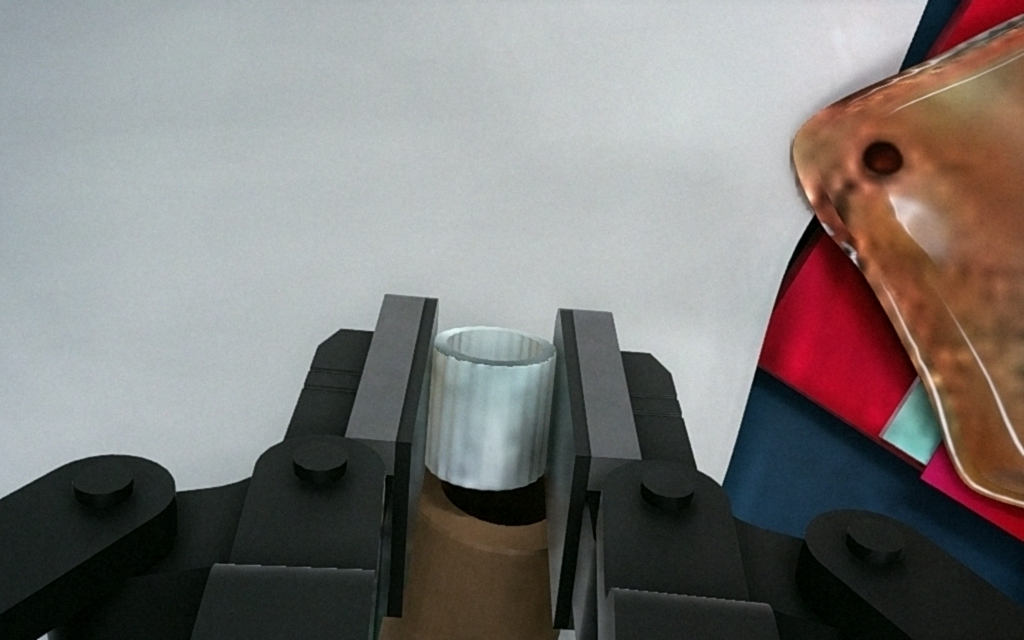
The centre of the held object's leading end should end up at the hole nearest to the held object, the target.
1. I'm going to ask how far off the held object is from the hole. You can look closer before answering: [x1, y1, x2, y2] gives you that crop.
[330, 220, 740, 630]
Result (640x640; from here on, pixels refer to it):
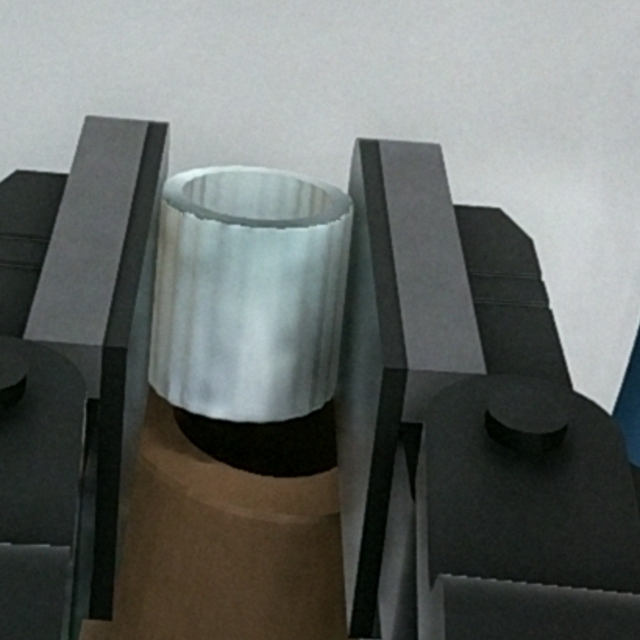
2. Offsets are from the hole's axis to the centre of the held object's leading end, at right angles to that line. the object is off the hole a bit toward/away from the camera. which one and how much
toward, 7.3 mm
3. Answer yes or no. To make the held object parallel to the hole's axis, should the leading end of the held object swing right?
no
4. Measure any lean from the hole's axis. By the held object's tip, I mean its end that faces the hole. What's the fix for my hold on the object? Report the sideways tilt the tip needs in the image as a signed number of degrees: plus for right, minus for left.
-8°
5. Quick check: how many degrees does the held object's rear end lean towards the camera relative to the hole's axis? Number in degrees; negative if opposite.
-9
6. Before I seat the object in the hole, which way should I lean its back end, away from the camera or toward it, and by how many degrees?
Toward the camera, by 9 degrees.
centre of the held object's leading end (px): (240, 385)
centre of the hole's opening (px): (264, 419)
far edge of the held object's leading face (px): (251, 348)
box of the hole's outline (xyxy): [172, 365, 356, 478]
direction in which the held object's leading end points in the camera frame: [-0.09, 0.95, 0.29]
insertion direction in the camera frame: [-0.20, 0.88, 0.44]
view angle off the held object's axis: 66°
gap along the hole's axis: 7.7 mm
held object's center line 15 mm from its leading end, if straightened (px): (277, 228)
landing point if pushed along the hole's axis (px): (222, 460)
